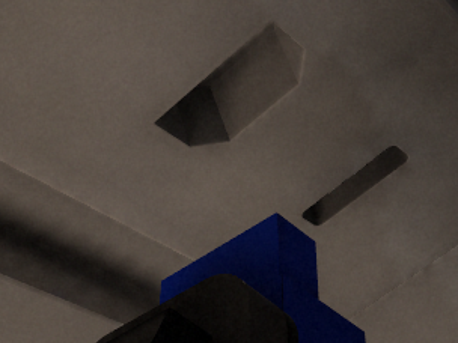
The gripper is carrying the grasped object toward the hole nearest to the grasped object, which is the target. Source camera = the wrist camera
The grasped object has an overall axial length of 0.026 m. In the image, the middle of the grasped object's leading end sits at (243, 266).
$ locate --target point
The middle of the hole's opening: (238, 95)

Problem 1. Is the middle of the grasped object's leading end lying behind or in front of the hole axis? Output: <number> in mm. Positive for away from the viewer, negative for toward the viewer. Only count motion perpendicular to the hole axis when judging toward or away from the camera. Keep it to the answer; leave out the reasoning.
0.5
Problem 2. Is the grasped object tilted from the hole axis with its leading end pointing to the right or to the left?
right
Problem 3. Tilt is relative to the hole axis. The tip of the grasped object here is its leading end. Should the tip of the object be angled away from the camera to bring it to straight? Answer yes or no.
no
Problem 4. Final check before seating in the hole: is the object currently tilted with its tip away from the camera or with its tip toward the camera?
It is tilted with its tip 4° away from the camera.
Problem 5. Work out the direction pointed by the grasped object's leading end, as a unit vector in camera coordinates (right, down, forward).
[0.00, -0.80, 0.60]
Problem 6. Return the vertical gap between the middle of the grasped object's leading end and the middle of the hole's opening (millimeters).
23.8 mm
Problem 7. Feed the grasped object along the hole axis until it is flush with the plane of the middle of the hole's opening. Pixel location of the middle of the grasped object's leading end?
(191, 116)
